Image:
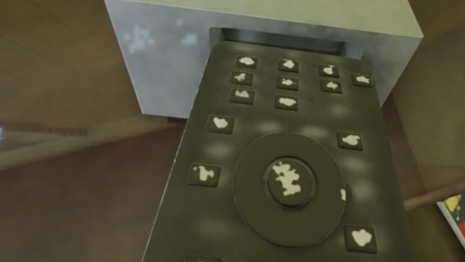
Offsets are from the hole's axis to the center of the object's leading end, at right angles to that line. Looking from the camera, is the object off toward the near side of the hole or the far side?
Near side

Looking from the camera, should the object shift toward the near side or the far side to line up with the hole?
Far side

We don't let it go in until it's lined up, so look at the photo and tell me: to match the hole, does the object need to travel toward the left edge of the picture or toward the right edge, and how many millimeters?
Toward the left edge, 2 mm
